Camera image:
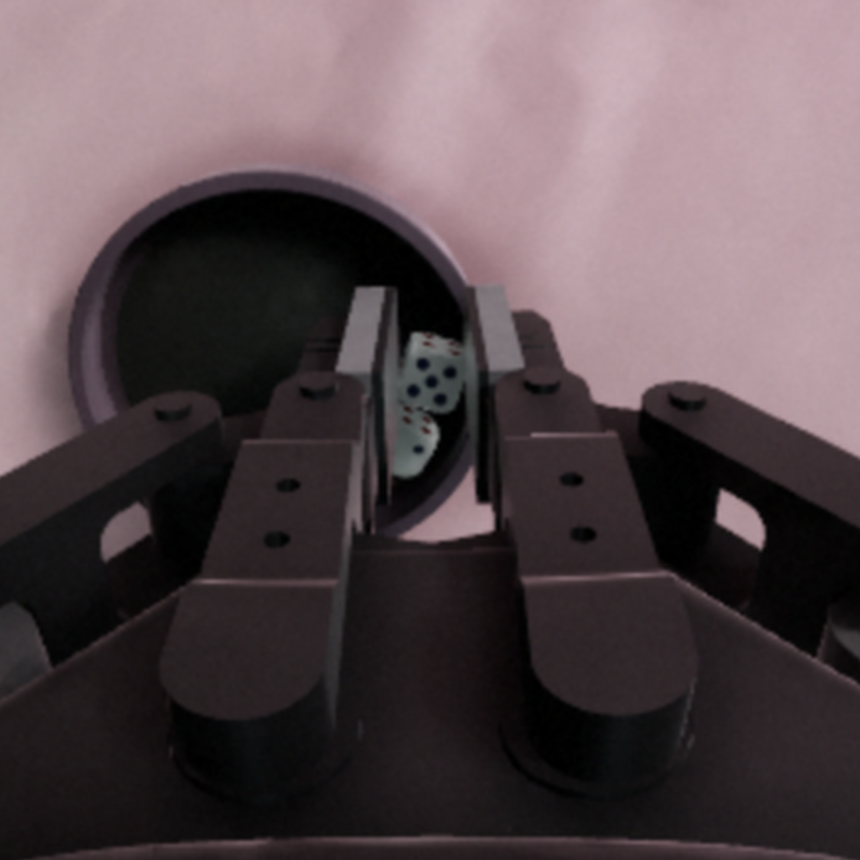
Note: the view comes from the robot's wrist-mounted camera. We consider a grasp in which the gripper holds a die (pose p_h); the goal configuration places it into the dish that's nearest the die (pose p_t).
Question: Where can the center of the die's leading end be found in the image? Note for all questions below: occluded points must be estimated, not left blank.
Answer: [431, 363]
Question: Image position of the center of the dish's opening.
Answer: [273, 387]
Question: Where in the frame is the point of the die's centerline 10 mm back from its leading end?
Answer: [431, 380]
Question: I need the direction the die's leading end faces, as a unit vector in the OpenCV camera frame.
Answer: [0.03, -0.19, 0.98]
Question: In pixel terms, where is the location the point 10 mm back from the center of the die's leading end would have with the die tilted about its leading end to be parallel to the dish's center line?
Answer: [432, 387]
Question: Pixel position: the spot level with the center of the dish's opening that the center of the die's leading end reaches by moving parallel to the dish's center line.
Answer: [431, 354]
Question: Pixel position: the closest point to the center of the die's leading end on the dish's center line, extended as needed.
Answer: [270, 395]
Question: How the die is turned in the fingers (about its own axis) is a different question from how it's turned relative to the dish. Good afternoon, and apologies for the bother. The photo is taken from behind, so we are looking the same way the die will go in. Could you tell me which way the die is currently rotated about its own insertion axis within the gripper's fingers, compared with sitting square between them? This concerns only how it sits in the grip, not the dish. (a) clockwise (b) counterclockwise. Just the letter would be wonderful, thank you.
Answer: a
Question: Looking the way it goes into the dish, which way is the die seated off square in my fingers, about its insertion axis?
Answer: Clockwise
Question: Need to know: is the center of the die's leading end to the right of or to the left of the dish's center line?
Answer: right
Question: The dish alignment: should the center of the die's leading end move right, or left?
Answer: left
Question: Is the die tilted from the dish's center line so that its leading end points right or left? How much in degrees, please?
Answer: right, 2 degrees
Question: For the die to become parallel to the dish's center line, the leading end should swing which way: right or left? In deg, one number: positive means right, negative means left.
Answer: -2
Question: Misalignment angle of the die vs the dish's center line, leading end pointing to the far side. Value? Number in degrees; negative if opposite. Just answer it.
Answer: +7
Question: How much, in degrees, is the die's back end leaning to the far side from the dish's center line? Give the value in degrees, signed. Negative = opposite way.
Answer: -7
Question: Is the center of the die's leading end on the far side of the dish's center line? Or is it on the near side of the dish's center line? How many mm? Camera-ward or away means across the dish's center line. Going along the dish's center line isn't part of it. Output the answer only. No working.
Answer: near side, 12 mm
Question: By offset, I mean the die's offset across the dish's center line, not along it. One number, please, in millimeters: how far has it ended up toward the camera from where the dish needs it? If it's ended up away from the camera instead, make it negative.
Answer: +12 mm
